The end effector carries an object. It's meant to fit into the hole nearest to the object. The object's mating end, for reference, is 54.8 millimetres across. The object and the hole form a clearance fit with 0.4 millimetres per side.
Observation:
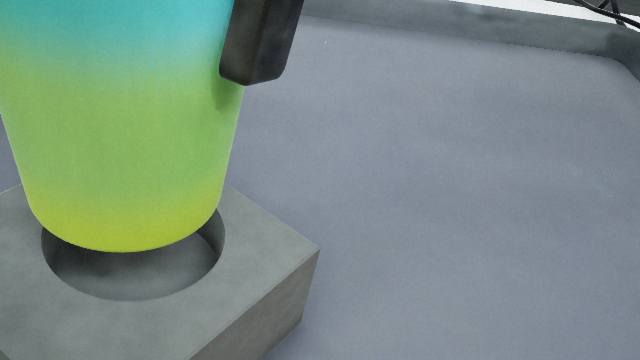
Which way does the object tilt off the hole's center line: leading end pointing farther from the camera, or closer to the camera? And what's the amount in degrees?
1.0 degrees closer
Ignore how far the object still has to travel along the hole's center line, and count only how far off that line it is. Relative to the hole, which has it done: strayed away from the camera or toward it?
toward
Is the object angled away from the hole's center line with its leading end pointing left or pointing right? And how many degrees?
0.8 degrees right
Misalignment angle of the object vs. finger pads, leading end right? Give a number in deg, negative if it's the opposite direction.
0.0
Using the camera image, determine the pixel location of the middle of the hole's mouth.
(136, 231)
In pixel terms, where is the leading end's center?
(128, 190)
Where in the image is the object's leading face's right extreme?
(219, 188)
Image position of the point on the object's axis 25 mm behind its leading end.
(126, 116)
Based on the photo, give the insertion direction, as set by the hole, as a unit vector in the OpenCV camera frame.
[-0.18, 0.76, 0.62]
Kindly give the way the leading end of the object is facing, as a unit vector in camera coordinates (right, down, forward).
[-0.17, 0.77, 0.62]
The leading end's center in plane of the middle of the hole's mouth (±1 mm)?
no
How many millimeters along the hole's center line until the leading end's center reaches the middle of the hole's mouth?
23.9 mm
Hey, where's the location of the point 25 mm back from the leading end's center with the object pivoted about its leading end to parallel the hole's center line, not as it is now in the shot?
(127, 117)
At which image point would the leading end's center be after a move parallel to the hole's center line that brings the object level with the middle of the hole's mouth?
(129, 248)
